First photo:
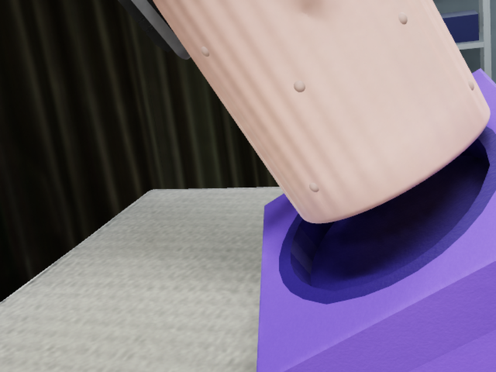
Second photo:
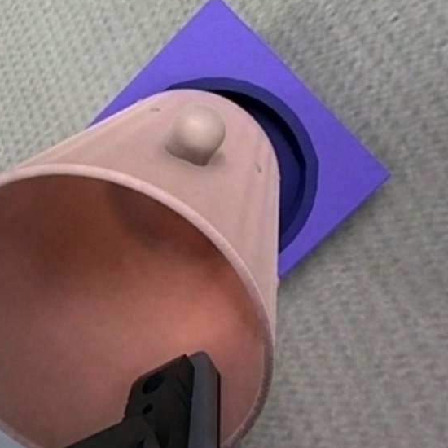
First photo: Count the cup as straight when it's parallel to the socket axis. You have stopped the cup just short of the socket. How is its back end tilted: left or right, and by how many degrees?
Right, 5°
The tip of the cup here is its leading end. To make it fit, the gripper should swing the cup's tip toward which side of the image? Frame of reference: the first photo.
Right
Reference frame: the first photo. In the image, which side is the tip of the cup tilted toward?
Left
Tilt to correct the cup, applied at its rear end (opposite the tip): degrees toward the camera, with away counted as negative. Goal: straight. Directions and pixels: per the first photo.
12°
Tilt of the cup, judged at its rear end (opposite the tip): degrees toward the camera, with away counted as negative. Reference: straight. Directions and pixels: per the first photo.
-12°
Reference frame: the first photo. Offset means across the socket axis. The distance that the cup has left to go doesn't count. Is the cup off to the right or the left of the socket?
It's off to the right.
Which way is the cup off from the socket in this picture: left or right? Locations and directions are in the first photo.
right
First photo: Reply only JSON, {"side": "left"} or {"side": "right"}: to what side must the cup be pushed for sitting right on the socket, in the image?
{"side": "left"}
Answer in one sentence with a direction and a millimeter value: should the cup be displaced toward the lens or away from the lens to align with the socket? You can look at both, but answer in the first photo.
It should be displaced 3.6 mm toward the lens.
